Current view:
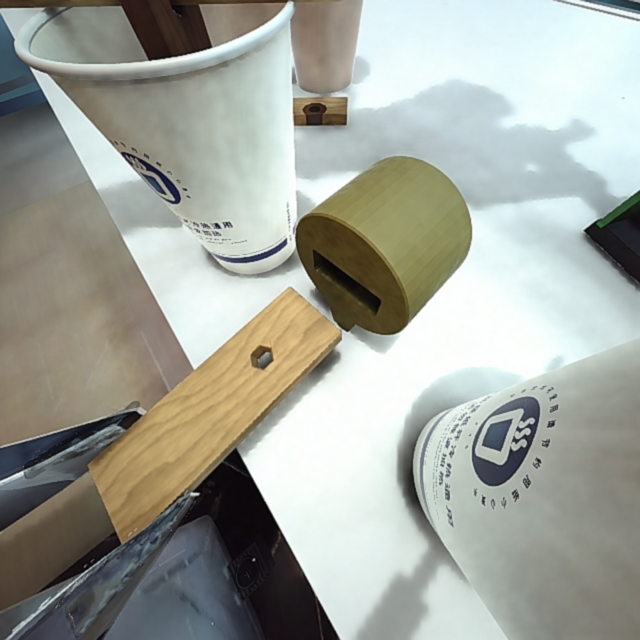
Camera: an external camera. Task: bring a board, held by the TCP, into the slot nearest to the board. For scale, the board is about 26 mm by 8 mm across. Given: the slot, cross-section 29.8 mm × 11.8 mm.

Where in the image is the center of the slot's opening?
(344, 283)
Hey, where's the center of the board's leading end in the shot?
(316, 311)
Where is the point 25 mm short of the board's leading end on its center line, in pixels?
(262, 362)
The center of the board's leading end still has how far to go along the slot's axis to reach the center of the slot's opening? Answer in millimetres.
12.5 mm
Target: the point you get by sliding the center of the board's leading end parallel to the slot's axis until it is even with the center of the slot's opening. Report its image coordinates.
(340, 289)
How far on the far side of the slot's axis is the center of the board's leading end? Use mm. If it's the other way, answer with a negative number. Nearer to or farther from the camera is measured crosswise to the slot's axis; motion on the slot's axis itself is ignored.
6.3
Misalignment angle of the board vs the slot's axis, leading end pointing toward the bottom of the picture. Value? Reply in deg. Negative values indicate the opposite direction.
-1
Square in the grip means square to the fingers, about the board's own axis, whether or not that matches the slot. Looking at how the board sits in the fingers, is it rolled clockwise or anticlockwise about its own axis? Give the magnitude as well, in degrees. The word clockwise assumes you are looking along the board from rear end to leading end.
1° anticlockwise
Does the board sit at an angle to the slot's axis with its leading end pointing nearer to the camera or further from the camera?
Nearer
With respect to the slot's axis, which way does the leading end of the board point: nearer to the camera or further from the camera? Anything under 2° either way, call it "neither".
Nearer
